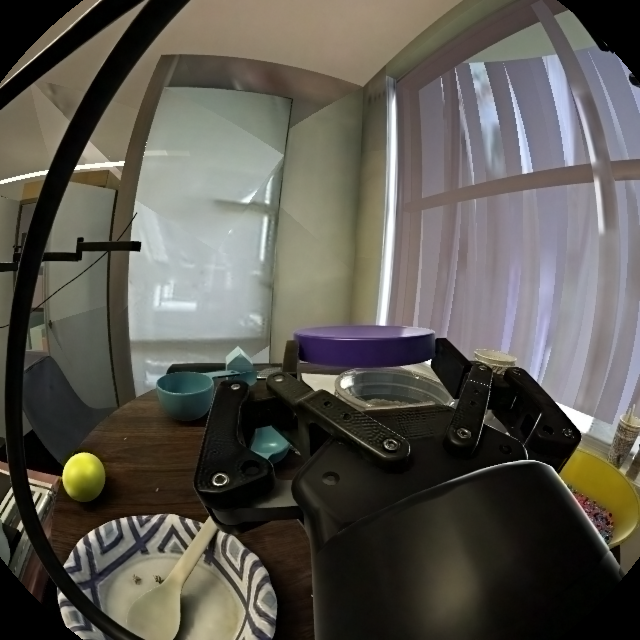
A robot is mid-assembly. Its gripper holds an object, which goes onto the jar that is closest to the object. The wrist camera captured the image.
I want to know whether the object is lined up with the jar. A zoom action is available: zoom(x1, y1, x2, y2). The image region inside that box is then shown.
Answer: zoom(110, 150, 490, 530)
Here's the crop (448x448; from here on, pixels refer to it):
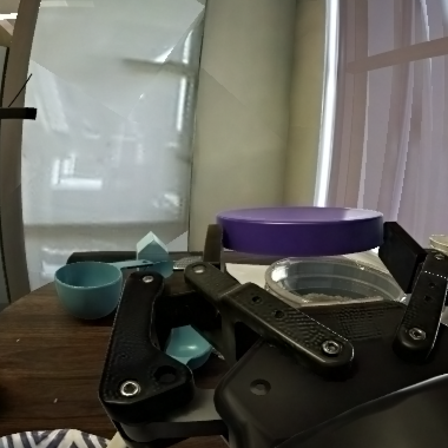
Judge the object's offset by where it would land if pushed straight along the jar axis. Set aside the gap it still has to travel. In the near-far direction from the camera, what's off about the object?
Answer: It's too near the camera.
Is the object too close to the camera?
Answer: Yes.
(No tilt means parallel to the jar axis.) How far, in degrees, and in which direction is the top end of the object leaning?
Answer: 7° to the left
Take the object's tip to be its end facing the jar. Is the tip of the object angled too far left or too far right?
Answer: Too far right
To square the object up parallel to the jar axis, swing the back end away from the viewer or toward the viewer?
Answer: Toward
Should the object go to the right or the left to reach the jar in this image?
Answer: The right
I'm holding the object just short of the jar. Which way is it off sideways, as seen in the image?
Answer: Left.
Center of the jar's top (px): (337, 276)
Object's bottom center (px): (299, 238)
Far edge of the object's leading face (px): (306, 227)
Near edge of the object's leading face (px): (288, 256)
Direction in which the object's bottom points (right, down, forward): [0.01, 1.00, 0.05]
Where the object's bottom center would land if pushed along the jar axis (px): (294, 276)
